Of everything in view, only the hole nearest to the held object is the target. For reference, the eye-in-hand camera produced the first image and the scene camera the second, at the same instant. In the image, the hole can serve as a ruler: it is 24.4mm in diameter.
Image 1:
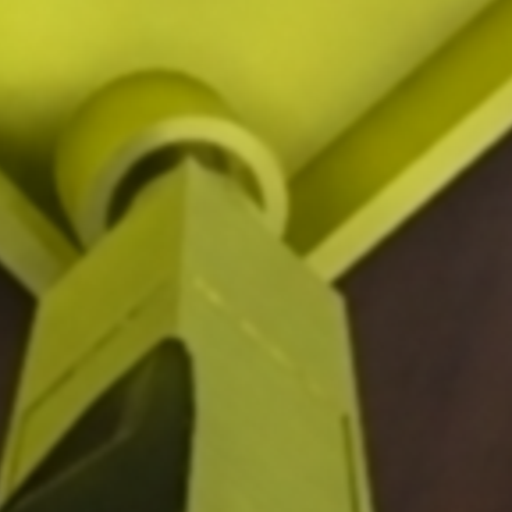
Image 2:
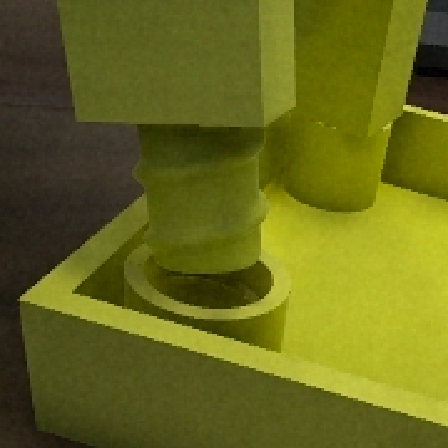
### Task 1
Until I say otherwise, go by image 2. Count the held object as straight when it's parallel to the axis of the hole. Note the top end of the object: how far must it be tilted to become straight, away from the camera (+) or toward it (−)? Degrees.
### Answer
-12°
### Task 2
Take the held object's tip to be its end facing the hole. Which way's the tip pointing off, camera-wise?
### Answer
Toward the camera.
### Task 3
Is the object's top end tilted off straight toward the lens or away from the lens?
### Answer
Away from the lens, 12 degrees.
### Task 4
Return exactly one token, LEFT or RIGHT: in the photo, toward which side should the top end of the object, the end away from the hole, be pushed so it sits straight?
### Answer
RIGHT
